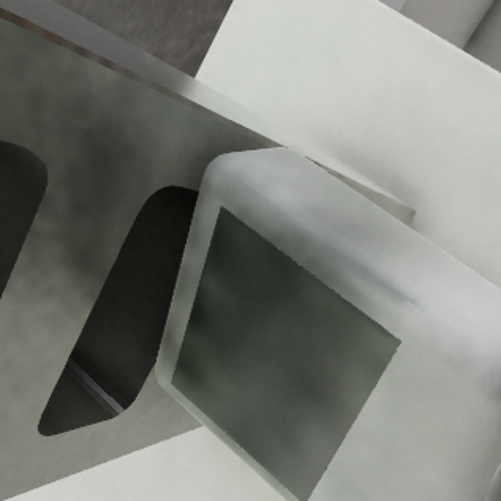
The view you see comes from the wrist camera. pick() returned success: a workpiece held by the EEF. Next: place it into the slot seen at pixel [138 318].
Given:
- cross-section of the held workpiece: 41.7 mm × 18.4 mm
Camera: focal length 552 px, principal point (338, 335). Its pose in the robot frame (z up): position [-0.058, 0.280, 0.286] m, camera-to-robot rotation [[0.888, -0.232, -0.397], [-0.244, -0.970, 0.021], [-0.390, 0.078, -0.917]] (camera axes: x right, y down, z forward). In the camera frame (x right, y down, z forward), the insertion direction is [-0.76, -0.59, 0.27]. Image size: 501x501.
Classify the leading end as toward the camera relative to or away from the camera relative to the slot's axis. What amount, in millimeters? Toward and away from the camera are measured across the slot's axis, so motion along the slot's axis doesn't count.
2.6 mm away
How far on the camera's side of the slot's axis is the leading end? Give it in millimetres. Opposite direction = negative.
-2.6
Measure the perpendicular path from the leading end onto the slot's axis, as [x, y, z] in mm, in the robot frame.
[-8.2, -6.9, 7.9]
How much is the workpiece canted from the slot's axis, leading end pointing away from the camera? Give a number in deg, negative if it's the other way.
0.1
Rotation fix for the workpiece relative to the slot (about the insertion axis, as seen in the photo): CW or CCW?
CW
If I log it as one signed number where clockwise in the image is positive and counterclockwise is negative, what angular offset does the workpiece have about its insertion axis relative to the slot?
-18.7°
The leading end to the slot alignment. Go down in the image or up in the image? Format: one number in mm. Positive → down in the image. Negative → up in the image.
13.1
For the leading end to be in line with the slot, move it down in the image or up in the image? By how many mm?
13.1 mm down
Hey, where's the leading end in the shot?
(210, 265)
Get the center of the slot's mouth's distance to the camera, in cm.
8.7 cm
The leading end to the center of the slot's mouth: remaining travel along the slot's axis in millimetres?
1.5 mm
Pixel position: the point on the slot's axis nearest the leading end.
(144, 324)
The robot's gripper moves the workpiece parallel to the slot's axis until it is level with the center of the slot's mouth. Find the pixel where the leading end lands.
(203, 259)
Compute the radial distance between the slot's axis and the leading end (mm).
13.3
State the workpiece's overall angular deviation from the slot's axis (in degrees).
0.1
